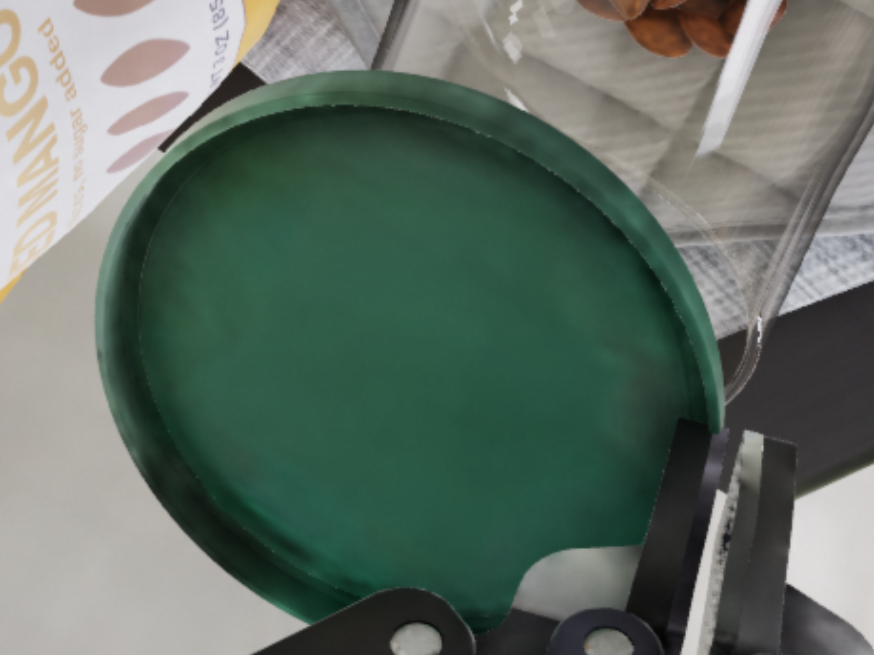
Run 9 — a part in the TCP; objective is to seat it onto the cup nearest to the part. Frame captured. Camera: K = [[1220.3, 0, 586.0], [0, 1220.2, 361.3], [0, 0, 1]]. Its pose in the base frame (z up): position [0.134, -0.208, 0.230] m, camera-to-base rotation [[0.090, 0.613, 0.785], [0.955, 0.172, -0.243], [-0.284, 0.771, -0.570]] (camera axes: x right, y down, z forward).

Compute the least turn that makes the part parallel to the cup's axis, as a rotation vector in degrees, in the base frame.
[5, 21, 0]
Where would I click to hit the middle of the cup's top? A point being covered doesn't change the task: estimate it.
[533, 301]
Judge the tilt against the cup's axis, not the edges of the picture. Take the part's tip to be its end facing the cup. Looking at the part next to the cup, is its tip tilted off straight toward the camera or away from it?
Its tip is tilted off away from the camera.
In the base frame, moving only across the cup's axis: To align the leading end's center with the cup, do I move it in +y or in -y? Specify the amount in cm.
1.14 cm +y
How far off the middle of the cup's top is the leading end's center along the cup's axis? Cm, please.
2.12 cm
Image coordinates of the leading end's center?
[408, 387]
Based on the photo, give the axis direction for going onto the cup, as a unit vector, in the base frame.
[0.00, 0.00, -1.00]
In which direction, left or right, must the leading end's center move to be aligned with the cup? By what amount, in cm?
1.15 cm right
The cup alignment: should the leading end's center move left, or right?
Right
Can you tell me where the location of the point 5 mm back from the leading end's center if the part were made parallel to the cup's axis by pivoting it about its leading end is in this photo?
[395, 415]
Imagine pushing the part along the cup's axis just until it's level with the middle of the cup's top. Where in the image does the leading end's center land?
[459, 277]
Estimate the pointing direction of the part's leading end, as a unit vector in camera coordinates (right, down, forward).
[0.21, -0.51, 0.83]
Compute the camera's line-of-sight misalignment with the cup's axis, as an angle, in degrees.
54
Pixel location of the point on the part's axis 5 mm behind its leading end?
[396, 406]
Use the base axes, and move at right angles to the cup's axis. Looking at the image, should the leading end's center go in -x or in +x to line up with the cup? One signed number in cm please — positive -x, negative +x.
-0.28
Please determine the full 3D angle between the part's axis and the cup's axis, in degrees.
22
